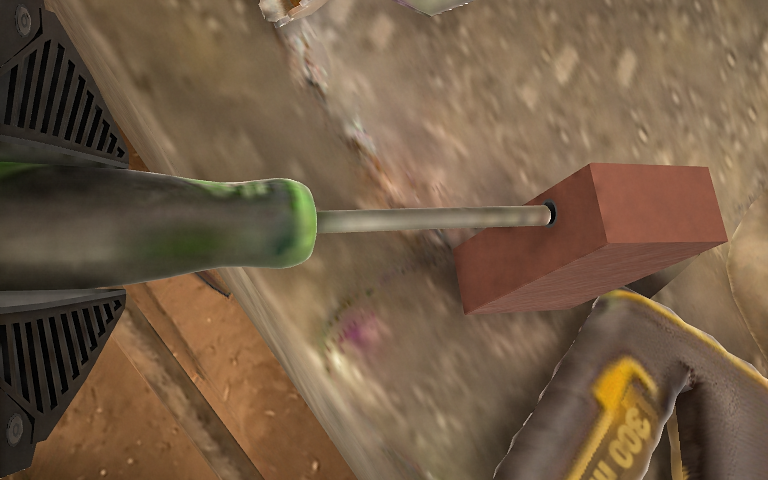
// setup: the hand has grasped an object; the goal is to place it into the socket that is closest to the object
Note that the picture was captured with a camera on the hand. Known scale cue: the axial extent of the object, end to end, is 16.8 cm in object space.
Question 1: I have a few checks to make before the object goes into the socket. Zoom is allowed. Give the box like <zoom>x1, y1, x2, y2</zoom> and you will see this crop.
<zoom>440, 130, 620, 310</zoom>
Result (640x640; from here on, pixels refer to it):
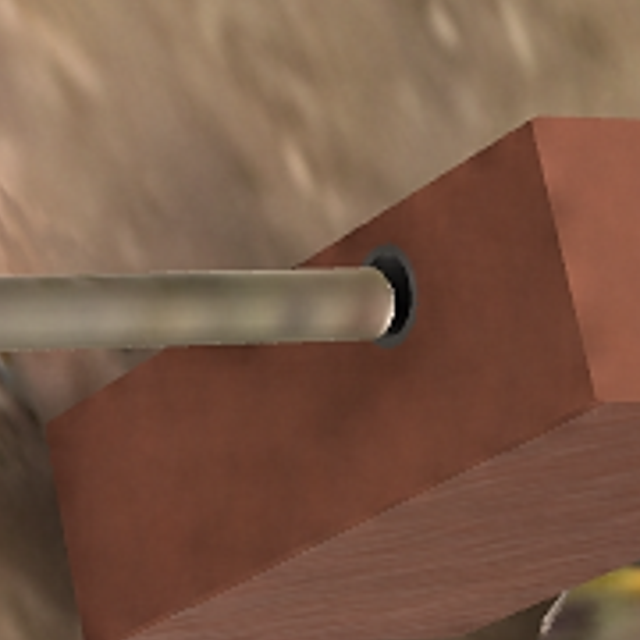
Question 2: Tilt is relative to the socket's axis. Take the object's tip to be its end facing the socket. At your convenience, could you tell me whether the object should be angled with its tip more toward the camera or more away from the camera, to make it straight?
Away
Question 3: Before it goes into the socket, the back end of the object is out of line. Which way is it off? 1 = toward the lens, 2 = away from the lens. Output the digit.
2
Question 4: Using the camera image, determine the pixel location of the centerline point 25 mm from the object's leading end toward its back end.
[95, 304]
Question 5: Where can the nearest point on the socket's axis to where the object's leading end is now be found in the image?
[332, 295]
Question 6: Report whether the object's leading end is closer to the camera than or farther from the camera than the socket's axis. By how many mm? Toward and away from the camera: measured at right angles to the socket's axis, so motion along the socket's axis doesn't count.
Closer, 6 mm
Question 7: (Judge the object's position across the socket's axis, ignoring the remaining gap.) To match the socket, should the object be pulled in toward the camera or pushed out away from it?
Pushed out
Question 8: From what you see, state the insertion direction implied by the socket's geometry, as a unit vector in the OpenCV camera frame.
[0.89, -0.01, 0.46]
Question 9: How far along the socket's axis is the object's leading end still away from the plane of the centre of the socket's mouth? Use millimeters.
5 mm
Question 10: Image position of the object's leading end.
[380, 304]
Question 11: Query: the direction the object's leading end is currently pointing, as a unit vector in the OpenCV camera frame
[0.92, -0.01, 0.39]
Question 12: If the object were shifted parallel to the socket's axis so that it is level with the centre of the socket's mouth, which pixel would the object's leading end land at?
[434, 304]
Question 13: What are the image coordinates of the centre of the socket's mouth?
[386, 295]
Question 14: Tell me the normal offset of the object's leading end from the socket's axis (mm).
6 mm
